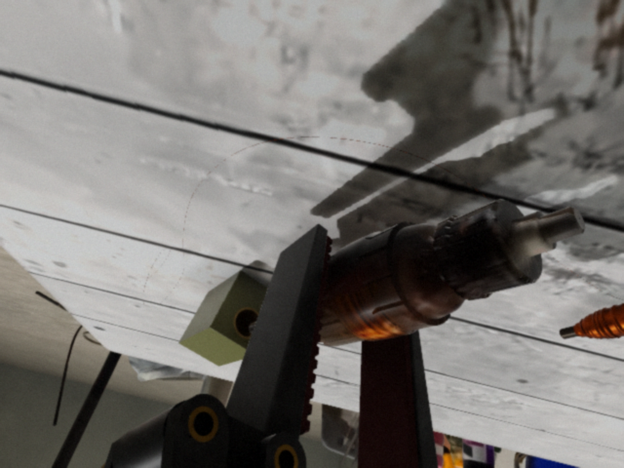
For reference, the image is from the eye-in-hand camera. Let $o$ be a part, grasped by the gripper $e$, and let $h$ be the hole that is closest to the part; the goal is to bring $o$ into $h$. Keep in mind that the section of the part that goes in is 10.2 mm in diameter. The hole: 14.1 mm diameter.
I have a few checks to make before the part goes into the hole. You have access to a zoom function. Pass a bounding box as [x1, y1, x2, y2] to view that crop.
[210, 280, 310, 380]
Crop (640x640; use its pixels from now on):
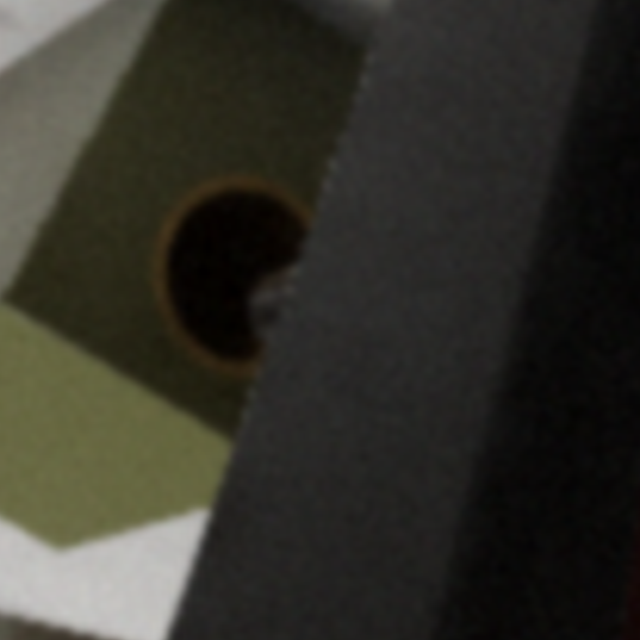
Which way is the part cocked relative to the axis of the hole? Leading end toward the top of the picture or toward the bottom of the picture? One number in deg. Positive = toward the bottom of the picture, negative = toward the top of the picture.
-2
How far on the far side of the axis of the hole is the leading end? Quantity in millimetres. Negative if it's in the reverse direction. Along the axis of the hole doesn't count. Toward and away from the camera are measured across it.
-1.2
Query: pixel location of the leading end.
(276, 312)
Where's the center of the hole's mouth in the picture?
(246, 275)
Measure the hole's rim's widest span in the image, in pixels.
176
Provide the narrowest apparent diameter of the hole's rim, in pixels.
155
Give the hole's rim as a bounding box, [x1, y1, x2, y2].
[166, 189, 322, 363]
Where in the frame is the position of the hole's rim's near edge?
(171, 305)
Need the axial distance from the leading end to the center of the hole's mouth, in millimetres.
4.6
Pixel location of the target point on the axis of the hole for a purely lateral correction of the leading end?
(272, 264)
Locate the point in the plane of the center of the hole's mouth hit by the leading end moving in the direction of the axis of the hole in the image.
(250, 322)
